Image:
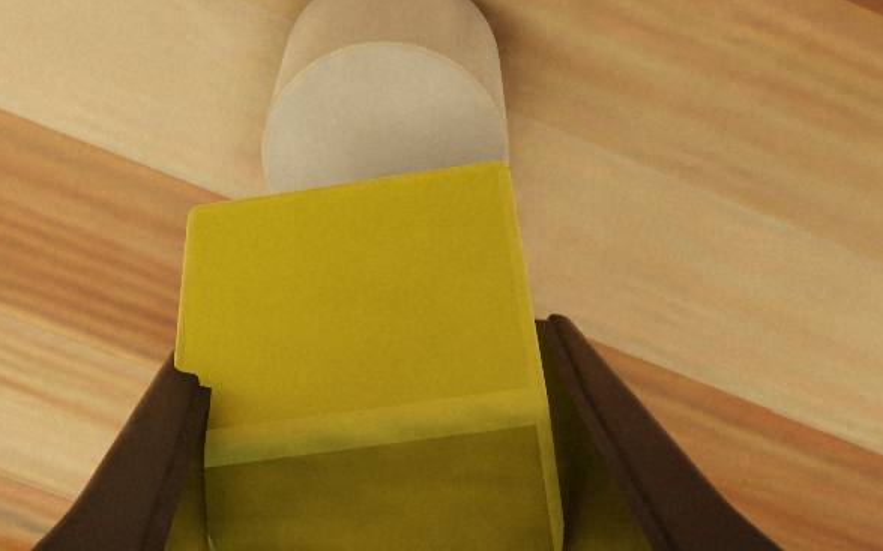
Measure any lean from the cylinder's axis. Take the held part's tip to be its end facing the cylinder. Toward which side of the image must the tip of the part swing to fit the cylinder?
Right
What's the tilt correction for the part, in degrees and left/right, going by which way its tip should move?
5° right
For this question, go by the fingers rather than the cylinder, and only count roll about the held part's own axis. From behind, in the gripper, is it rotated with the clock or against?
against
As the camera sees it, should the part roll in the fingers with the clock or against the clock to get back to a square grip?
with the clock
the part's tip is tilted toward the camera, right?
yes
